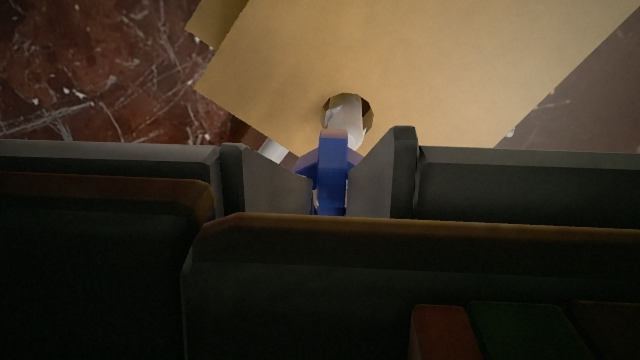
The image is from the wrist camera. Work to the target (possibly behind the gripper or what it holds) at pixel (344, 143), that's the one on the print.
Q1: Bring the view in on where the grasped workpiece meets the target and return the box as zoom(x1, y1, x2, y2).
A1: zoom(250, 130, 420, 300)
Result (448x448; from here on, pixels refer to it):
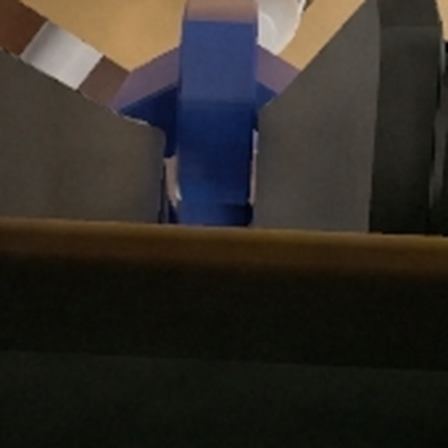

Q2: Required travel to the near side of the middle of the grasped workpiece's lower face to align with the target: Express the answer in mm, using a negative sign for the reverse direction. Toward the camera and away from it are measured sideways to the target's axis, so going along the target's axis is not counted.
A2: +4.0

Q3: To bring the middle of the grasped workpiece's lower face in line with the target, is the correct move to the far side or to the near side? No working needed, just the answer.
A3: Near side

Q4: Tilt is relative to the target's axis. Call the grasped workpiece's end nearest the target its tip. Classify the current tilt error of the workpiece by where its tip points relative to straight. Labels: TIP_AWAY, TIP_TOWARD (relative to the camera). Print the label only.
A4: TIP_AWAY

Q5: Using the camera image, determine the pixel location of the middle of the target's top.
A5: (250, 34)

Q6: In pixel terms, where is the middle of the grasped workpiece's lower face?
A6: (218, 156)

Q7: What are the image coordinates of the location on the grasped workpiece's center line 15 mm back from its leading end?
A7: (214, 219)

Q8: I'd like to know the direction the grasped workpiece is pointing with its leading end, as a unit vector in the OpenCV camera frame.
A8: [0.05, -0.31, 0.95]

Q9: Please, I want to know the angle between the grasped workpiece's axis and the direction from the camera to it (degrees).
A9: 19°

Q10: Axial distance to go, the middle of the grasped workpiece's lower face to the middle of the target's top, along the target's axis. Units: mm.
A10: 15.4 mm

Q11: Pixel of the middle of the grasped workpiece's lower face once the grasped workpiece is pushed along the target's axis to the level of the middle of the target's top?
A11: (222, 70)

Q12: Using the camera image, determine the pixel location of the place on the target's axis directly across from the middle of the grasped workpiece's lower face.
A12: (249, 117)

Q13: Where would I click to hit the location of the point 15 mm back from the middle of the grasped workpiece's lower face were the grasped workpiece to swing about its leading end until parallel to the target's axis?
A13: (214, 258)
